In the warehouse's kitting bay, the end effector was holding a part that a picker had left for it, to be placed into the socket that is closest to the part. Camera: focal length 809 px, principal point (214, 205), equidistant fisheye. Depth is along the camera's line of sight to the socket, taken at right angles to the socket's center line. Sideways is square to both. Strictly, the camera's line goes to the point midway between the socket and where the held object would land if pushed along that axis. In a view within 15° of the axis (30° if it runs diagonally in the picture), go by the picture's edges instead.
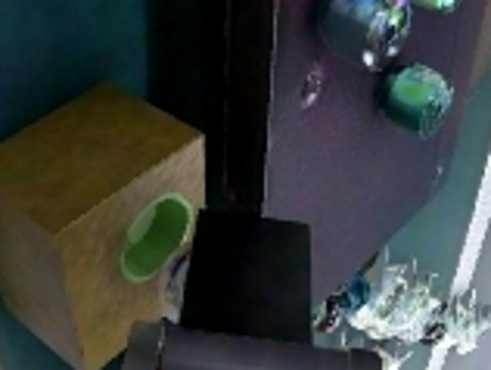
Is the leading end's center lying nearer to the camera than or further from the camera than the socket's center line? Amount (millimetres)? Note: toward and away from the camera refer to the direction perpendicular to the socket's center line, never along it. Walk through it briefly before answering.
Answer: Leading end at (172, 268), socket at (157, 238)
Gap along the axis ≈ 10.2 mm
Pushed straight in, it lands at (140, 246)
Its miss has a component of 9.4 px nearer to the camera
Scale that way ≈ 2.36 px/mm
Offset = 9.4 / 2.36 = 4.0 mm
So: 4.0 mm nearer

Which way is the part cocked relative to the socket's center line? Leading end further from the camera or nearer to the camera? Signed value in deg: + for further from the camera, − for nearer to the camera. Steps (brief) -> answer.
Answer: If it were straight, the part would be seen about 60° from end-on
It's seen about 64° from end-on
Its rear end leans 64 - 60 = 4° further from the camera, so its leading end points nearer to the camera
So: -4

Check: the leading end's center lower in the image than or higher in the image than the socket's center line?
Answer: Lower
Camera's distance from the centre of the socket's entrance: 18.6 cm
